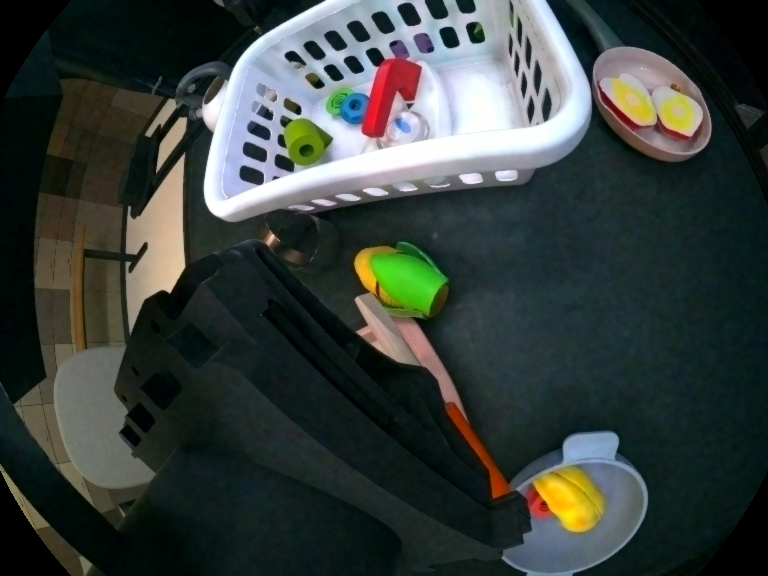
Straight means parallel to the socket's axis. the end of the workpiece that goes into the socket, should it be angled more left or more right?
right
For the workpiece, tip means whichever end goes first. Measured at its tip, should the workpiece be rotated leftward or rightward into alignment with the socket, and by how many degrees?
Rightward, 10°
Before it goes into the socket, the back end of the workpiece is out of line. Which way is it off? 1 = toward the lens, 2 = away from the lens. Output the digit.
2
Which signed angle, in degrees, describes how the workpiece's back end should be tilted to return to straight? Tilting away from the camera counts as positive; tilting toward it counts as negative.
-18°
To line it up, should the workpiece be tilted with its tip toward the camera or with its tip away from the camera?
Tilt it 18° with its tip away from the camera.
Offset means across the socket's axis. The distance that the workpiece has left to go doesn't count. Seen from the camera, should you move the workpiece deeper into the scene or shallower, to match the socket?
Shallower
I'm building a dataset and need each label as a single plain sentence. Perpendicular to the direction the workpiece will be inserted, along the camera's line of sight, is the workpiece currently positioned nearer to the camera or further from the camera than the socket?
It is positioned further from the camera.
